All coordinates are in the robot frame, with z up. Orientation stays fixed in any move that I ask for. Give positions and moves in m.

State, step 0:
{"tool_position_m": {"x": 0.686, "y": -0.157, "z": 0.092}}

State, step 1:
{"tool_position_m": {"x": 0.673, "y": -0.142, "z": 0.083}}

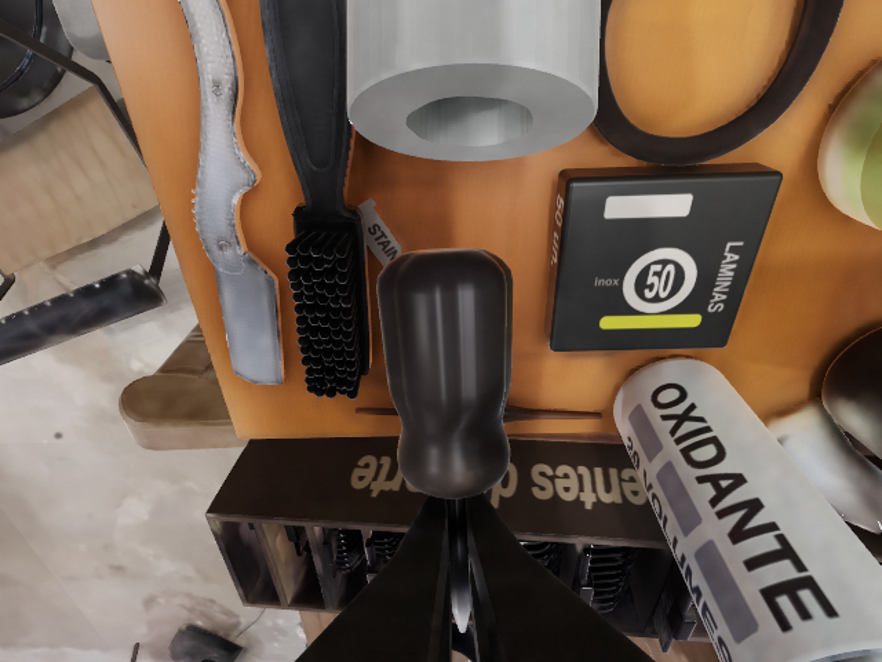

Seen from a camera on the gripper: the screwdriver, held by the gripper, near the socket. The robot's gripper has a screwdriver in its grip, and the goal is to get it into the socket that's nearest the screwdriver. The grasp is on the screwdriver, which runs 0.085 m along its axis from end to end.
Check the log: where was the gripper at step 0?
{"x": 0.686, "y": -0.157, "z": 0.092}

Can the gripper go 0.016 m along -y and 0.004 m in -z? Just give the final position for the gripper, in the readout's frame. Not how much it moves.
{"x": 0.673, "y": -0.158, "z": 0.079}
